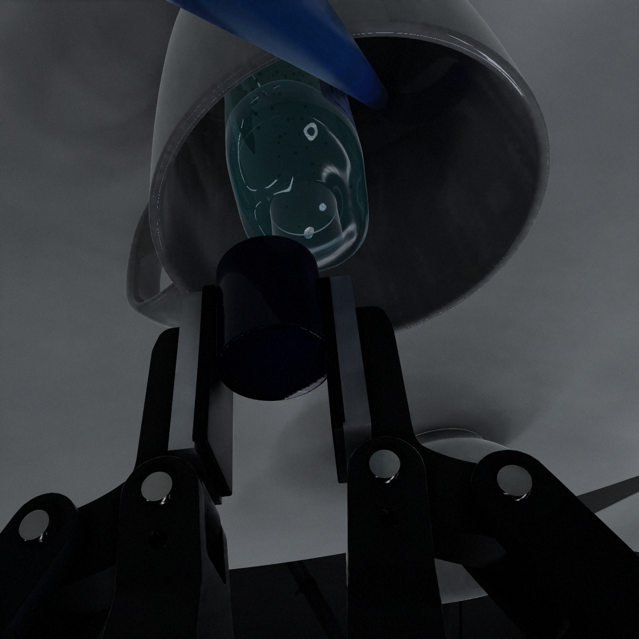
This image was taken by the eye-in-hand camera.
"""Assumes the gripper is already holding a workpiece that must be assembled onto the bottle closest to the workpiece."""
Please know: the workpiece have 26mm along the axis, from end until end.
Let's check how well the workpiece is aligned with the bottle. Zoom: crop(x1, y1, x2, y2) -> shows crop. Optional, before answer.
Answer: crop(110, 130, 450, 470)
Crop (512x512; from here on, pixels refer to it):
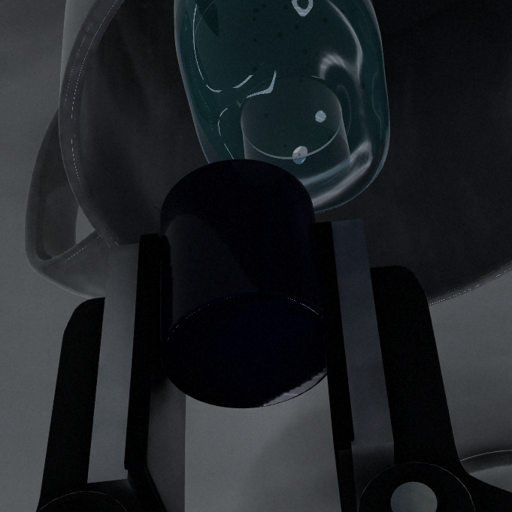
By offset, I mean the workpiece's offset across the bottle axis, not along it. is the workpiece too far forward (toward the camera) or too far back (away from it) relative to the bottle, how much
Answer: too far back, 7 mm
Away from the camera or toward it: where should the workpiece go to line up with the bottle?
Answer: Toward it
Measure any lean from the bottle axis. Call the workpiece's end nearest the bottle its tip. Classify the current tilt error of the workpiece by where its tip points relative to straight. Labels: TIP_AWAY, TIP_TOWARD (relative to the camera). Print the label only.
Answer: TIP_AWAY
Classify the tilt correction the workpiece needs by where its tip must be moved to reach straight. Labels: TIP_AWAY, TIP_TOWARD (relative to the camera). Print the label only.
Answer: TIP_TOWARD
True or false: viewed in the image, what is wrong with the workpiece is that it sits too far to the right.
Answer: False
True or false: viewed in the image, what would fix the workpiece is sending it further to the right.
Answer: True
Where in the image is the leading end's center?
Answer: [237, 217]
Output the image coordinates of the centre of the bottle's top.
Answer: [290, 118]
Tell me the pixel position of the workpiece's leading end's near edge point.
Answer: [227, 158]
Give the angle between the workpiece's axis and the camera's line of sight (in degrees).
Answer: 42°
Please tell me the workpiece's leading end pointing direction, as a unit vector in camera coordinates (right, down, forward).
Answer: [-0.13, -0.72, 0.68]
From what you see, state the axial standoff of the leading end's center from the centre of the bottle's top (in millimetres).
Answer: 12 mm
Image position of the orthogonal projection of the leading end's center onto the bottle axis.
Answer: [300, 174]
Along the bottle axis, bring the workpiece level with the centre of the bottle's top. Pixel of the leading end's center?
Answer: [231, 161]
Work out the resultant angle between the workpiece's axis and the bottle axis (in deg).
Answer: 3°
